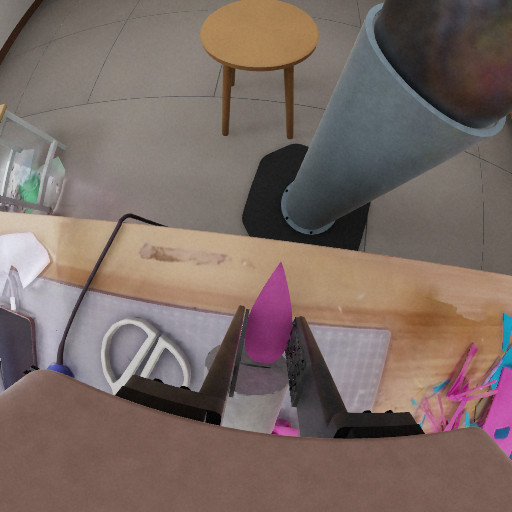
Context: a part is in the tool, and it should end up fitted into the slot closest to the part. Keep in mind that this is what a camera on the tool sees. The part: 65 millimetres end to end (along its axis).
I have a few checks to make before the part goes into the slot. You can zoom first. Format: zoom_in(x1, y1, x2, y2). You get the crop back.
zoom_in(130, 240, 310, 420)
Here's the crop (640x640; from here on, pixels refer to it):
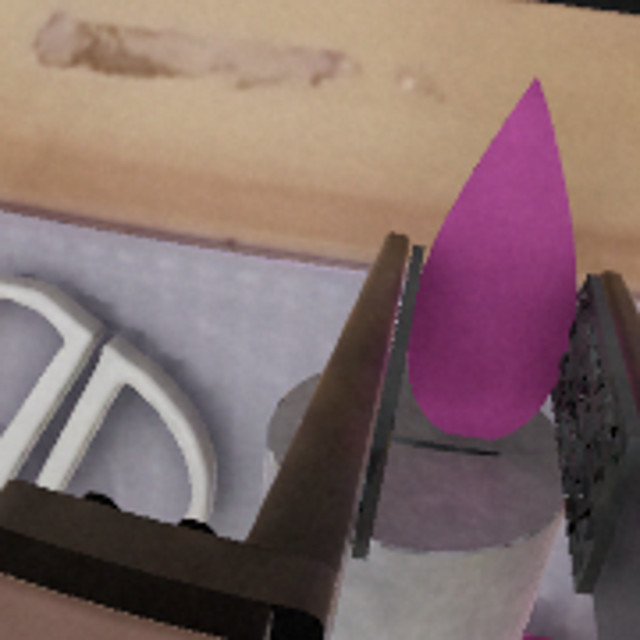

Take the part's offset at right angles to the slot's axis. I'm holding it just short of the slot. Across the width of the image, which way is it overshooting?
To the right.

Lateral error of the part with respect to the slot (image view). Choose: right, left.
Right

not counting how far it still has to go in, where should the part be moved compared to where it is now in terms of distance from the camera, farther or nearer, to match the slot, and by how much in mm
nearer, 2 mm

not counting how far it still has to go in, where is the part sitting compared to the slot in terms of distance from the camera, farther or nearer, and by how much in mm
farther, 2 mm

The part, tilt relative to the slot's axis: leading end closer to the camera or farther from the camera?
closer

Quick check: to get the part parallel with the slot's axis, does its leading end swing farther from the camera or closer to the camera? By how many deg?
farther, 2°

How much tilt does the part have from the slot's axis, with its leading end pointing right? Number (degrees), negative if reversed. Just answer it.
1

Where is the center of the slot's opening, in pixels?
(423, 444)

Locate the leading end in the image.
(469, 435)

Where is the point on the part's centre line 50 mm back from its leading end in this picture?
(521, 170)

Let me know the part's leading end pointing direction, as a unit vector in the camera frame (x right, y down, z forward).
[-0.15, 0.96, 0.24]

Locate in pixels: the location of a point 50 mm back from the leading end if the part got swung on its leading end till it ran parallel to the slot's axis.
(527, 175)

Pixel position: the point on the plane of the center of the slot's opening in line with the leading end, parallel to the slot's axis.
(466, 447)
